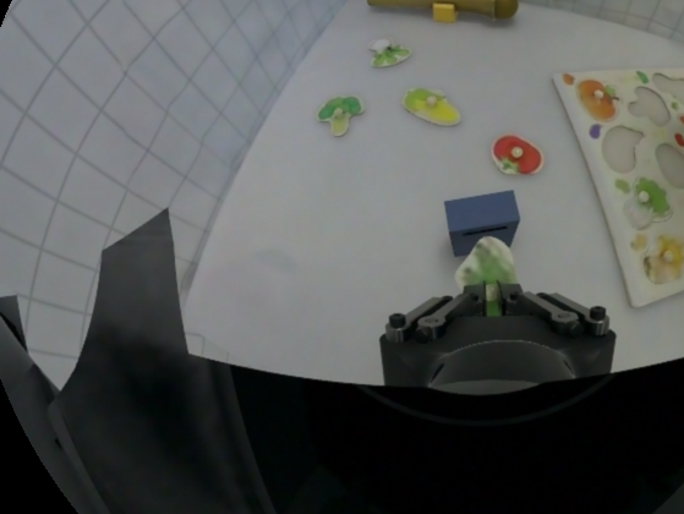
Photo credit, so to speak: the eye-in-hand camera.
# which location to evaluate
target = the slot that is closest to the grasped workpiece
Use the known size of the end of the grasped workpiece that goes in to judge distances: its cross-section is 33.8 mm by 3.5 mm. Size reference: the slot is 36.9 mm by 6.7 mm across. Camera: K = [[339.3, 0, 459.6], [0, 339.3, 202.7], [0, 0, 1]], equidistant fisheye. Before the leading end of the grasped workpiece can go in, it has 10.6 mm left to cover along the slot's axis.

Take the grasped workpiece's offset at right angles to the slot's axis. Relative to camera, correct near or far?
Far

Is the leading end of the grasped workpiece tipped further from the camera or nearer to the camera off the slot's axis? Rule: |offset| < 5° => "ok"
nearer

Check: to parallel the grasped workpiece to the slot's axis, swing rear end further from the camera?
no

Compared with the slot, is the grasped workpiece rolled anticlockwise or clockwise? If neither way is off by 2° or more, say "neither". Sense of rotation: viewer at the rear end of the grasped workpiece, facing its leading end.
anticlockwise

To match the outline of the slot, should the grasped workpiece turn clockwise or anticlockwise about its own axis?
clockwise

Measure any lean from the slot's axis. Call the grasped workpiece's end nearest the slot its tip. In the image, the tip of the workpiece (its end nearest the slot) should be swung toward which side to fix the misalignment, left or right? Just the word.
left

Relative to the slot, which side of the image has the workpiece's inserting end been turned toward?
Right

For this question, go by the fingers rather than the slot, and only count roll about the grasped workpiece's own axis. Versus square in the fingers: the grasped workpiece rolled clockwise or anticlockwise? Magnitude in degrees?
anticlockwise, 8°

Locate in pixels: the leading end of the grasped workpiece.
[487, 236]

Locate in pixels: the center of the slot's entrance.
[485, 230]

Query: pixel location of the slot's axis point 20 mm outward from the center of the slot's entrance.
[490, 255]

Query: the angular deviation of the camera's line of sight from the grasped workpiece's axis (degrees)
84°

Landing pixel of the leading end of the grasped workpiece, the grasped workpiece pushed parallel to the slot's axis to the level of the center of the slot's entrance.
[484, 223]

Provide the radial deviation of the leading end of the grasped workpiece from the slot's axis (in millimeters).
18.8 mm
